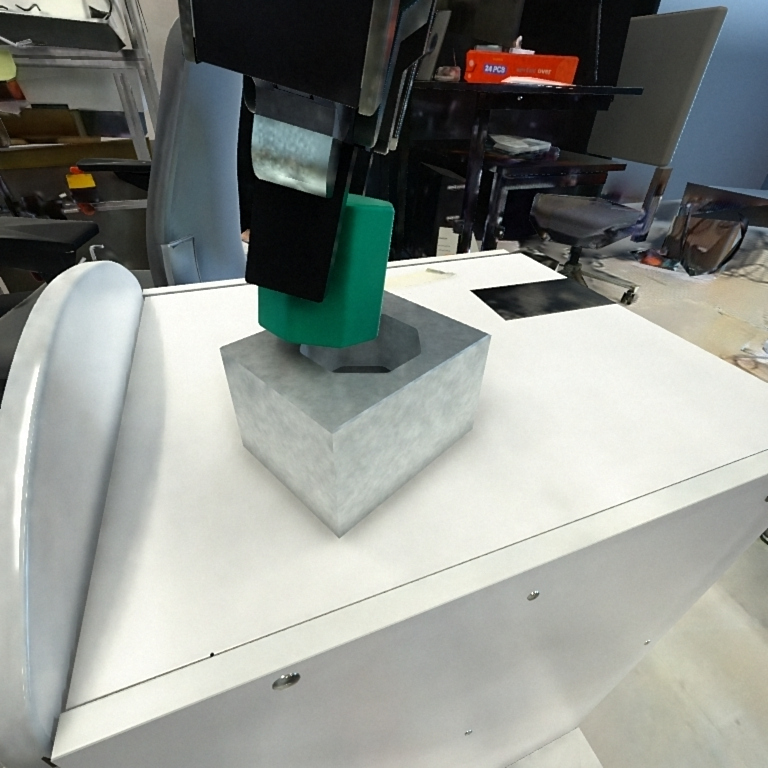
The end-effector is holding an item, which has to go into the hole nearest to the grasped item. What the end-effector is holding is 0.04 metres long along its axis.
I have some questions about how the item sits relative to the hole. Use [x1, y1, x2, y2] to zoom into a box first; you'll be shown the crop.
[130, 210, 540, 620]
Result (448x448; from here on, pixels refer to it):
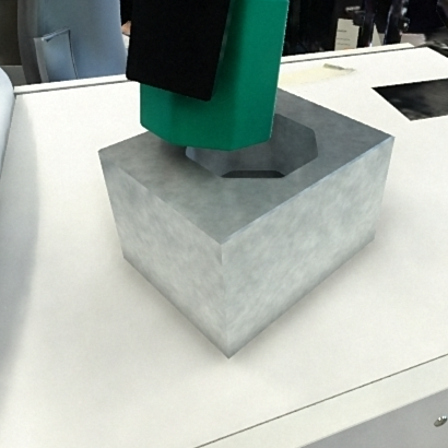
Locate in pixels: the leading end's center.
(207, 125)
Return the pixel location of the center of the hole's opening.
(252, 141)
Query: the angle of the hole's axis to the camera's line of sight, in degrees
60 degrees
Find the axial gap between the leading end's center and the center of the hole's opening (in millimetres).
5 mm
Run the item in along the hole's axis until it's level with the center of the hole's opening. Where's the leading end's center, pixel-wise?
(208, 140)
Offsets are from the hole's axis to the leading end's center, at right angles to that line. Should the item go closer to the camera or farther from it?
Closer
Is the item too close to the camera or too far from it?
Too far
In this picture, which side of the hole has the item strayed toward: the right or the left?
It has strayed toward the left.
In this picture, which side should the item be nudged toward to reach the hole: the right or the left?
It should be nudged toward the right.
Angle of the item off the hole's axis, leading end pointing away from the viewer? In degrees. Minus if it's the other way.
-7
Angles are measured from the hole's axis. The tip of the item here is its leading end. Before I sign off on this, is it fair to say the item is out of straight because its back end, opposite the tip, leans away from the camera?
Yes
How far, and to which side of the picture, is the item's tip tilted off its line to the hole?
7° to the left
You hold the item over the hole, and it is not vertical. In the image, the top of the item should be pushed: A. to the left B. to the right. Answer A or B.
A
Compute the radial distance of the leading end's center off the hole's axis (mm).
14 mm
